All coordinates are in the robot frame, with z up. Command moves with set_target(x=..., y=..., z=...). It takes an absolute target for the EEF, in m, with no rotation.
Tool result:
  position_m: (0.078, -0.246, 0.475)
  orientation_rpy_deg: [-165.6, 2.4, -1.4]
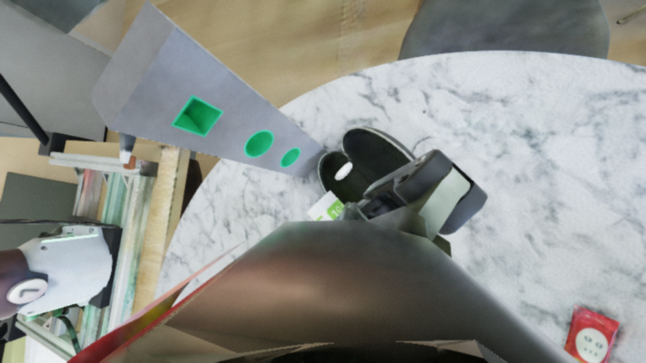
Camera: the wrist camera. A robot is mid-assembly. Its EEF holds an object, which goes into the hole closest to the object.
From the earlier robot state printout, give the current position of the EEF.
(0.078, -0.246, 0.475)

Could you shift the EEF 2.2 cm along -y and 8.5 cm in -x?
set_target(x=-0.007, y=-0.268, z=0.475)

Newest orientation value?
[-165.6, 2.4, -1.4]
